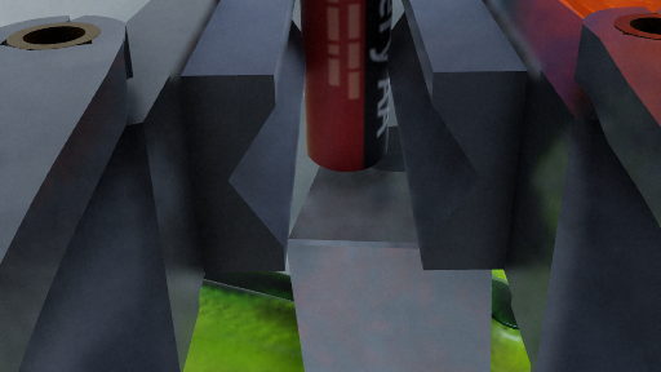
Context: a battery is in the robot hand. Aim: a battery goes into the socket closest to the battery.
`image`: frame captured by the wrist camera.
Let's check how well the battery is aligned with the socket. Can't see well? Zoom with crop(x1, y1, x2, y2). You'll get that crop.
crop(180, 0, 510, 330)
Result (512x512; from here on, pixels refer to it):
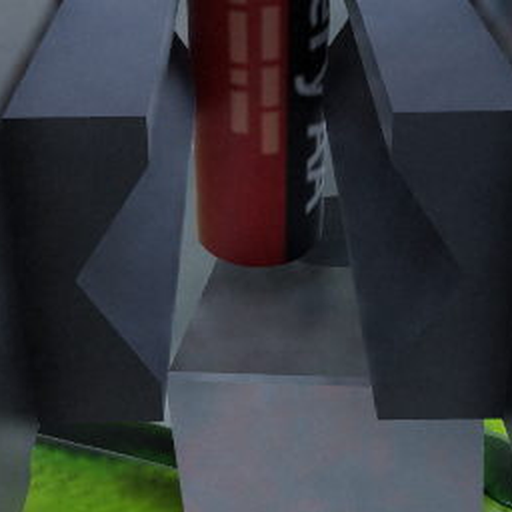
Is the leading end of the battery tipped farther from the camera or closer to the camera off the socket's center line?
farther
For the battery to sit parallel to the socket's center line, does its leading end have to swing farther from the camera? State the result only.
no
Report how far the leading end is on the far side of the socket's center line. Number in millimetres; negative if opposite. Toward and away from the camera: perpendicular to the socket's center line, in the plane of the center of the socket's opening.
-5
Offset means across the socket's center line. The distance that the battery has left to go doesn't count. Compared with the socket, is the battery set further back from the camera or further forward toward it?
Further forward
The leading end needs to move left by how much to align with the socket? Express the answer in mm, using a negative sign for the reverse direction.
-10
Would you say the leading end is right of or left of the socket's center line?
left
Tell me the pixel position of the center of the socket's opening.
(348, 228)
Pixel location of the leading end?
(259, 243)
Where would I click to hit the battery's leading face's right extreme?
(319, 243)
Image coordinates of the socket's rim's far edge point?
(343, 194)
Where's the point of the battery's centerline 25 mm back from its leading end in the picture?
(258, 34)
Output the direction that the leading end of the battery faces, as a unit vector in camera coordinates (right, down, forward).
[0.02, 0.81, 0.58]
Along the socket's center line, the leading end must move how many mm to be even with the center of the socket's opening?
2 mm
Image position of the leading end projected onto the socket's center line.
(348, 216)
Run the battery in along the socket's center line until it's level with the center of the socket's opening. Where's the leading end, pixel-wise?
(260, 256)
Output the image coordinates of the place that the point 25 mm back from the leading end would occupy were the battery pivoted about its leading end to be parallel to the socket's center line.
(238, 25)
